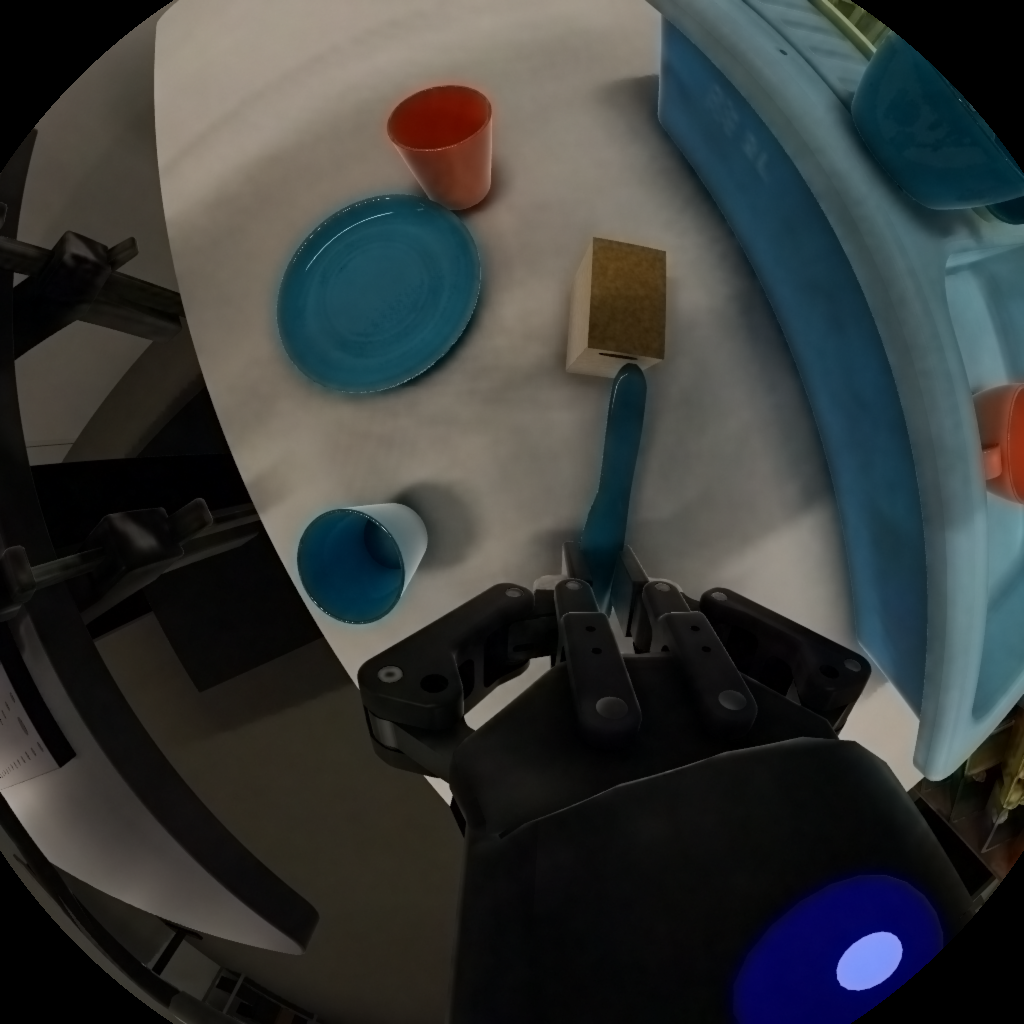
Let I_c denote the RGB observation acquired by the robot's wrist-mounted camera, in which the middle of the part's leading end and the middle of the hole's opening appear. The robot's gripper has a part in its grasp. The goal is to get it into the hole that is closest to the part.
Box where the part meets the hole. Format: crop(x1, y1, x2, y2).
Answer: crop(500, 300, 670, 470)
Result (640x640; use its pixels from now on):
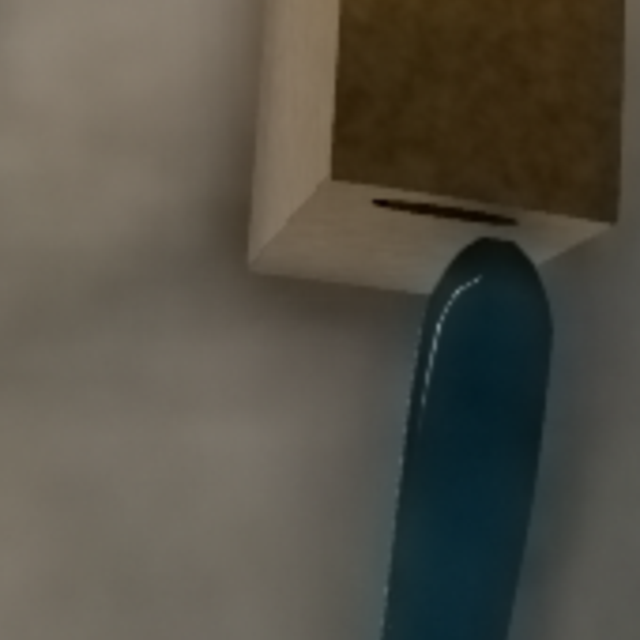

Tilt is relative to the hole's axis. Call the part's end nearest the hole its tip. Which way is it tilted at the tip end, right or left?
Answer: right

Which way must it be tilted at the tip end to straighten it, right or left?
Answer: left

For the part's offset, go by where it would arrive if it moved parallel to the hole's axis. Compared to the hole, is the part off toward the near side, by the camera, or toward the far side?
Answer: Toward the far side, 4.2 mm.

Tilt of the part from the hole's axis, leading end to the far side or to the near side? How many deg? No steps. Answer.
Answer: Near side, 11°

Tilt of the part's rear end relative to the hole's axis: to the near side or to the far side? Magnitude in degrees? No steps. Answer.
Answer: Far side, 11°

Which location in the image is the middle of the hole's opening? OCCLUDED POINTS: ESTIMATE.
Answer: x=445, y=212

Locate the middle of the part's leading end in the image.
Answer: x=498, y=239

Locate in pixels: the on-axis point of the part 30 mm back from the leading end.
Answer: x=459, y=554

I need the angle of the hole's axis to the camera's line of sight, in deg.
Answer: 76°

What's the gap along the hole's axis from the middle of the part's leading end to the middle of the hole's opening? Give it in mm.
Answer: 1.1 mm

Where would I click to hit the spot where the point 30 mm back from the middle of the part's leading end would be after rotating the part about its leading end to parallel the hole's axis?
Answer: x=473, y=559

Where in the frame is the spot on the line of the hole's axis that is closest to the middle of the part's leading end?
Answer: x=445, y=224

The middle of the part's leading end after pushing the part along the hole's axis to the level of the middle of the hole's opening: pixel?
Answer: x=498, y=227

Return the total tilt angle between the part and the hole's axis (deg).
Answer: 11°
